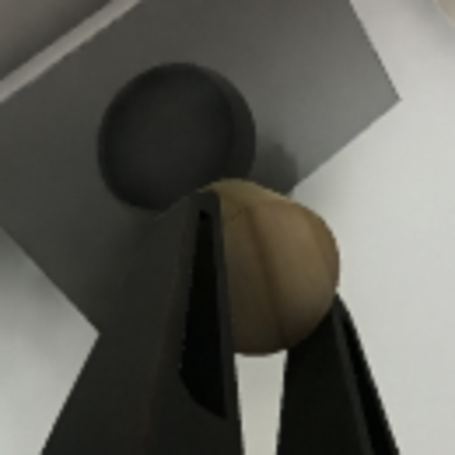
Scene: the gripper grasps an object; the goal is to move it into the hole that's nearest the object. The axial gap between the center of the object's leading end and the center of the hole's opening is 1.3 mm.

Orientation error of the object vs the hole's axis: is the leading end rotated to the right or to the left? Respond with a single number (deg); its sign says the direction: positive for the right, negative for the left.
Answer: -2
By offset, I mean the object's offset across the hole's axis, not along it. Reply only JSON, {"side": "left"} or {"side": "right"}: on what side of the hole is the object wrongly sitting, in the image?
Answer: {"side": "right"}
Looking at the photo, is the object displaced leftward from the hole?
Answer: No
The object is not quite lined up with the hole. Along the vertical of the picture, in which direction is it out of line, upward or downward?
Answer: Downward
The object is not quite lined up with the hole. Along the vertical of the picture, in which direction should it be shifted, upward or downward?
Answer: Upward
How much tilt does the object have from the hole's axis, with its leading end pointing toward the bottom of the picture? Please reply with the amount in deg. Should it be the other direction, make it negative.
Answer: +2
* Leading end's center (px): [228, 248]
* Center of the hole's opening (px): [180, 146]
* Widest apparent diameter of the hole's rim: 165 px
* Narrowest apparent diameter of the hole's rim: 156 px
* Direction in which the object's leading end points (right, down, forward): [-0.40, -0.20, 0.89]
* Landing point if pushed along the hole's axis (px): [226, 246]
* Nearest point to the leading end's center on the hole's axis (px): [182, 148]
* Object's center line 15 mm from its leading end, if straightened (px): [254, 272]
